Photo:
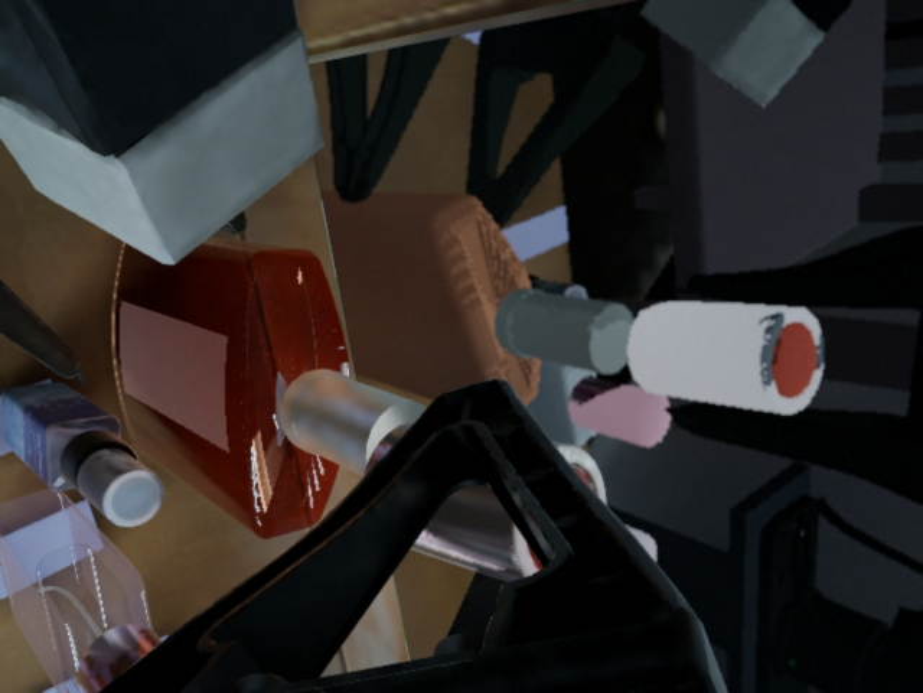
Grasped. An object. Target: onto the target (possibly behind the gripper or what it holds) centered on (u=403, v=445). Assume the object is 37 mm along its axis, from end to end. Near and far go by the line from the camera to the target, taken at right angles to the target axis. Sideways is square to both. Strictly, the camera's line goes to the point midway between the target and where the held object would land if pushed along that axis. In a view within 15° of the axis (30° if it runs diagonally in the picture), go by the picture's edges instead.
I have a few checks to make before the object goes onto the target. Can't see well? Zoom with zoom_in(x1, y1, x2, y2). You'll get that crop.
zoom_in(280, 350, 550, 620)
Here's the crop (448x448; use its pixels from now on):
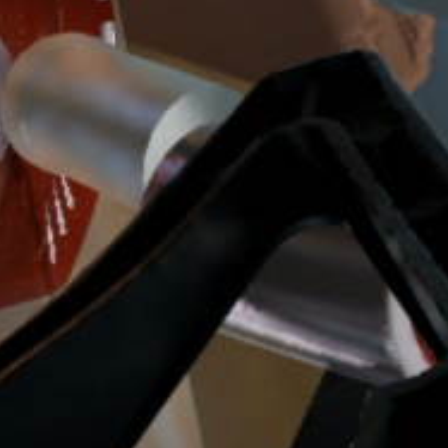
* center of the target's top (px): [205, 159]
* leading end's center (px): [218, 221]
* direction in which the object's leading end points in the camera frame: [-0.69, -0.03, 0.72]
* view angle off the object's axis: 42°
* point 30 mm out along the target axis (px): [383, 236]
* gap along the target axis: 9.1 mm
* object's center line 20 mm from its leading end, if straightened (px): [339, 279]
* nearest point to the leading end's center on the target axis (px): [254, 180]
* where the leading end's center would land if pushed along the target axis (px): [170, 198]

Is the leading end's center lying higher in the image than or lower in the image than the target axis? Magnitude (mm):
lower, 5.8 mm

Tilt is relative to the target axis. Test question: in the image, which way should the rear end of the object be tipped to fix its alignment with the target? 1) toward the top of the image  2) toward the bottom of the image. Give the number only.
2

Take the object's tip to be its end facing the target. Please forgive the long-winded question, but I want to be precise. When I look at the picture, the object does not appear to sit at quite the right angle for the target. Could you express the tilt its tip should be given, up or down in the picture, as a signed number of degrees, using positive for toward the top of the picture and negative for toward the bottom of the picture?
+8°

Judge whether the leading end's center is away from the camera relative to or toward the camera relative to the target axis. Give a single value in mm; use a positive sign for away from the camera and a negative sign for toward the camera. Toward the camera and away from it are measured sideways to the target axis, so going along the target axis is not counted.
-2.5

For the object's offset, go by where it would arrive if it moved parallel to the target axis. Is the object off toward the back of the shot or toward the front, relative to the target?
Toward the front
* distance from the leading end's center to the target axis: 6.3 mm
